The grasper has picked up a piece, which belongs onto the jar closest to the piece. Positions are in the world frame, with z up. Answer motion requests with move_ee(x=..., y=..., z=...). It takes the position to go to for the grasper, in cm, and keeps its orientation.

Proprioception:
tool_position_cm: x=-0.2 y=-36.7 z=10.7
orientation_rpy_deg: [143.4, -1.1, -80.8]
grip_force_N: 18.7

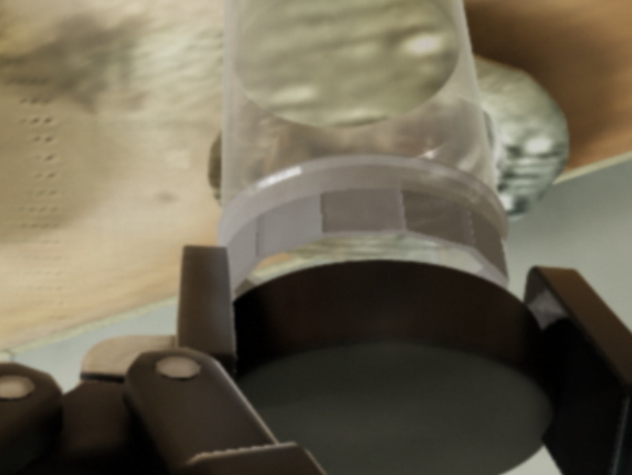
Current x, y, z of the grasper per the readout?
x=-0.2 y=-36.7 z=10.7
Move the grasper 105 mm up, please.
move_ee(x=-0.2, y=-36.7, z=21.2)
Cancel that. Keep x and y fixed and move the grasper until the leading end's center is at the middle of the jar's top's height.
move_ee(x=-0.2, y=-36.7, z=9.9)
